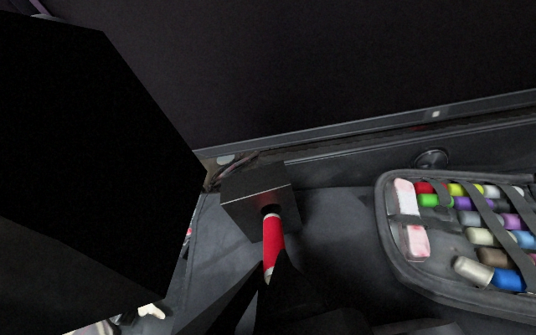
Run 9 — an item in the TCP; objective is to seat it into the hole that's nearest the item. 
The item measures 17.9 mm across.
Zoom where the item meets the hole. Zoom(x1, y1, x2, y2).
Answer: zoom(210, 180, 320, 290)
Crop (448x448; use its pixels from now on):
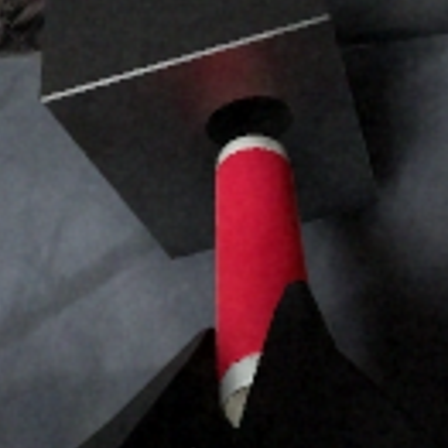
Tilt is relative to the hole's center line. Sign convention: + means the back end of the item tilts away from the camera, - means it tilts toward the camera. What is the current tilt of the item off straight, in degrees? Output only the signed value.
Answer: -17
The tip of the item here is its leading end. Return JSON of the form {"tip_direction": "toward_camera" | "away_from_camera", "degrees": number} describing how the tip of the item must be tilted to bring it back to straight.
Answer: {"tip_direction": "toward_camera", "degrees": 17}
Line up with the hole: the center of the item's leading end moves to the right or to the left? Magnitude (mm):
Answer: right, 0.9 mm
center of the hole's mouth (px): (249, 123)
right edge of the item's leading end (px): (288, 156)
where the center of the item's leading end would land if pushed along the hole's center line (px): (249, 143)
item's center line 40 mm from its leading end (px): (264, 314)
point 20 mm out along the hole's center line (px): (264, 202)
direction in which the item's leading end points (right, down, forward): [-0.03, -0.45, 0.89]
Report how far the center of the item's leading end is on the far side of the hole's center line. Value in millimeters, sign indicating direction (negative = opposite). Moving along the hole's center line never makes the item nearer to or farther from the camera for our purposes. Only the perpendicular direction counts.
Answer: 8.3
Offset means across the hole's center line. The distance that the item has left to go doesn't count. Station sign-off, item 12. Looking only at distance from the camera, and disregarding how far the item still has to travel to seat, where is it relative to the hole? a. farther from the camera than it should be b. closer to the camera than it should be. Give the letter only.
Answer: a
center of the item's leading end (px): (252, 161)
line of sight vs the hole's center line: 57°
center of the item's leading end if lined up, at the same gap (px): (253, 142)
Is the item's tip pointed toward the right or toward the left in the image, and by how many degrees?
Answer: Toward the right, 4°
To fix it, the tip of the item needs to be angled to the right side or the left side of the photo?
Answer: It needs to be angled to the left side.
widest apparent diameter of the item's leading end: 71 px
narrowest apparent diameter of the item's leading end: 54 px
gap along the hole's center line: 5.1 mm
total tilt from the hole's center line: 17°
